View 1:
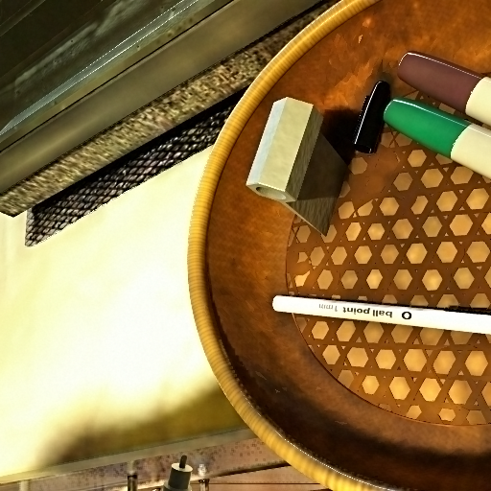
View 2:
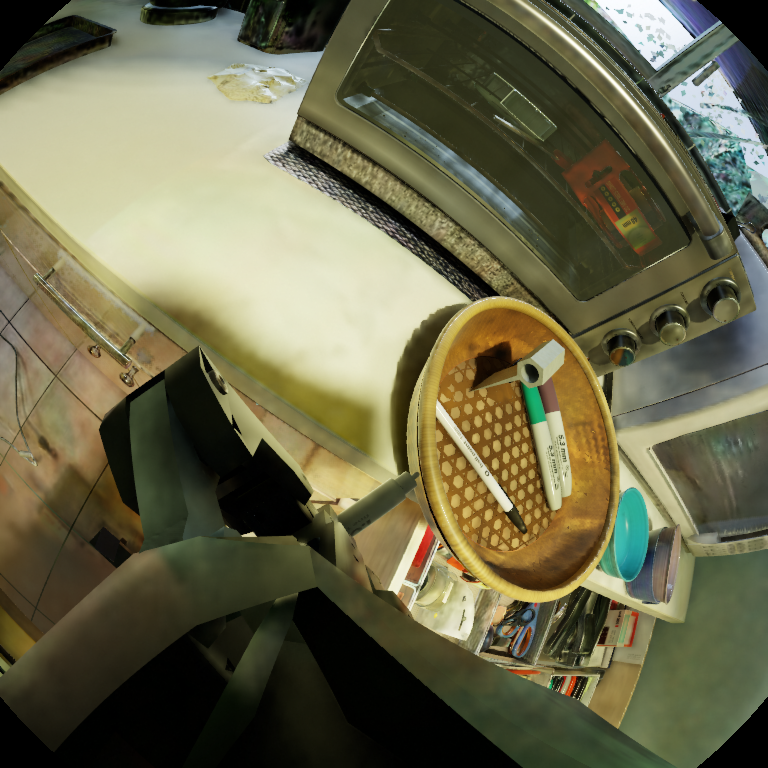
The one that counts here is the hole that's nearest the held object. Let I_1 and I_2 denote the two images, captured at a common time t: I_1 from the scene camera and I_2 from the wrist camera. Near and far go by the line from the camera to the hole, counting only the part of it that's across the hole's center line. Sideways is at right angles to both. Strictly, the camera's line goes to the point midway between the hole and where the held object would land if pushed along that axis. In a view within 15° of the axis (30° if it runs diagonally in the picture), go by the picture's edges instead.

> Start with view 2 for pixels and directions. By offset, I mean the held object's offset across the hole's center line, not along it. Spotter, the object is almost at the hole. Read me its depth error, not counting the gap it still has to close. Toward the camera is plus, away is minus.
+1.9 mm

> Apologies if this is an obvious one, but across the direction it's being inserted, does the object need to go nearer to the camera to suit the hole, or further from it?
further

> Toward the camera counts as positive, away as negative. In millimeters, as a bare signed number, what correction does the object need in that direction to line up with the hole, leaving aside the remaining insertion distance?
-1.9

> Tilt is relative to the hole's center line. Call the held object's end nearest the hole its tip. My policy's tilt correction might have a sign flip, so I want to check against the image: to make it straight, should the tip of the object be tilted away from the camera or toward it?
The tip should be tilted away from the camera.

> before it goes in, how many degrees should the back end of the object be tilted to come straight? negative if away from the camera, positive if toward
+8°

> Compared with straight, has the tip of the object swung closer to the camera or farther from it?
closer

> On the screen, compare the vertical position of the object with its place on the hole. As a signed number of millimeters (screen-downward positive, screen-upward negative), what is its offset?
+3.5 mm
